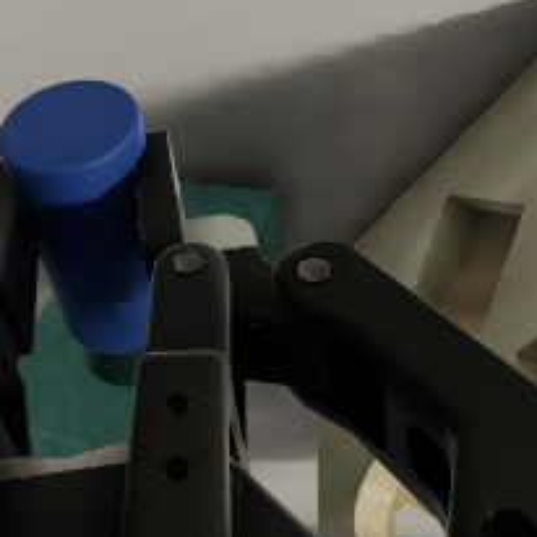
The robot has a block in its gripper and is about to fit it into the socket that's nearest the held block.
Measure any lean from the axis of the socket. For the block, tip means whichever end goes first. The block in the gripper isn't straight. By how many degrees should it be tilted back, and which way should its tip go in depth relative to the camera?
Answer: 5°, tip toward the camera

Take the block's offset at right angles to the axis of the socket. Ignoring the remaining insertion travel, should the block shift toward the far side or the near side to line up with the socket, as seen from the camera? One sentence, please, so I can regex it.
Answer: It should shift toward the far side.

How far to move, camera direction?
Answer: 7 mm away from the camera.

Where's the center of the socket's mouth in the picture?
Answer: (136, 341)

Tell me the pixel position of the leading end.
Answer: (121, 306)

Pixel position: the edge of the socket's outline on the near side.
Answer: (149, 384)

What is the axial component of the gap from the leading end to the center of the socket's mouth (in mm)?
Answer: 22 mm

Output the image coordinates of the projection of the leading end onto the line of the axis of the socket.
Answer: (120, 286)

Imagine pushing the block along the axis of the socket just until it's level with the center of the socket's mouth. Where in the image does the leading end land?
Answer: (137, 361)

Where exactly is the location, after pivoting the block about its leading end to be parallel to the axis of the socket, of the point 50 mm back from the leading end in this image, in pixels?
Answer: (74, 147)

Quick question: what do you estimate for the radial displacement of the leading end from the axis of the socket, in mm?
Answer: 7 mm
